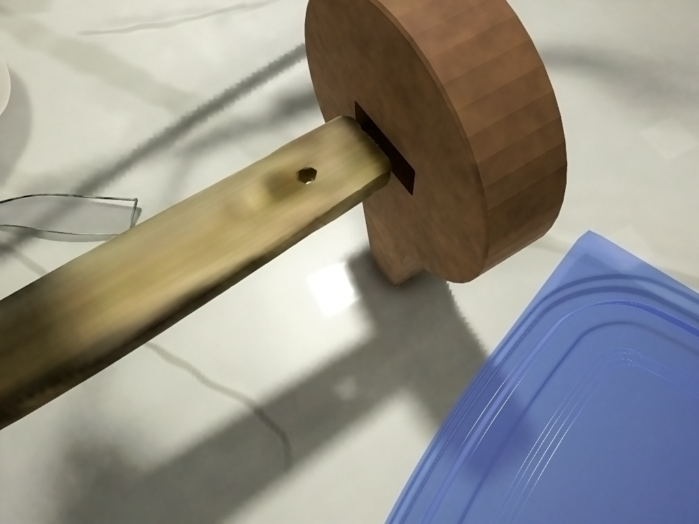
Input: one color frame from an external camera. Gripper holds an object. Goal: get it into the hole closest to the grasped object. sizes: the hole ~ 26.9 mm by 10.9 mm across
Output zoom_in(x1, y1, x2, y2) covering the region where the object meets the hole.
zoom_in(30, 10, 430, 410)
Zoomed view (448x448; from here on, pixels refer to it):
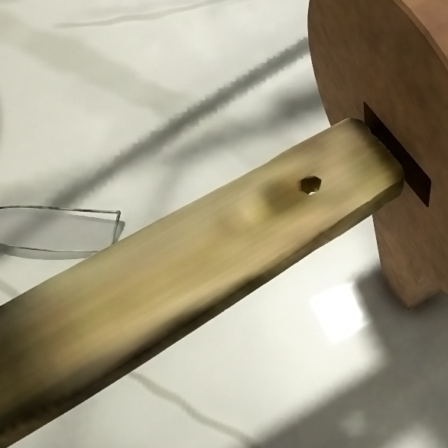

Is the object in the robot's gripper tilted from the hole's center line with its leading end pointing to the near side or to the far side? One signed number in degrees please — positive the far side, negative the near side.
-1

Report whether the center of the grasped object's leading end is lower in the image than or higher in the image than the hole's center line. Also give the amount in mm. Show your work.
Leading end at (384, 150), hole at (395, 154)
Gap along the axis ≈ 1.8 mm
Pushed straight in, it lands at (390, 147)
Its miss has a component of 8.4 px toward the top of the picture
Scale that way ≈ 4.46 px/mm
Offset = 8.4 / 4.46 = 1.9 mm
=> higher, 1.9 mm

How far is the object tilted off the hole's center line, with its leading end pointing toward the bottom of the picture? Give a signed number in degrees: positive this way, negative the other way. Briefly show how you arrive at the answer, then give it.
Leading end at (384, 150)
50 mm back along its center line: (186, 259)
If it were straight, that would be at (185, 257)
The difference has a component of 2.7 px toward the bottom of the picture
At about 4.8 px/mm, that's 2.7 / 4.8 = 0.6 mm
Its rear end leans asin(0.6 / 50) = 1° that way, so its leading end points toward the top of the picture
=> -1

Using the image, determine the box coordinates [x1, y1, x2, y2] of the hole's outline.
[363, 99, 431, 209]

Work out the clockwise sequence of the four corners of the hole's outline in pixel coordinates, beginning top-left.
(363, 99), (431, 180), (428, 209), (365, 131)

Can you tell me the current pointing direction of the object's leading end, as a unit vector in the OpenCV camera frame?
[0.85, -0.50, 0.17]

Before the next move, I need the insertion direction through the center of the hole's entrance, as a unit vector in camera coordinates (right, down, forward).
[0.85, -0.49, 0.20]

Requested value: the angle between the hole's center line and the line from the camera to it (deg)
70 degrees
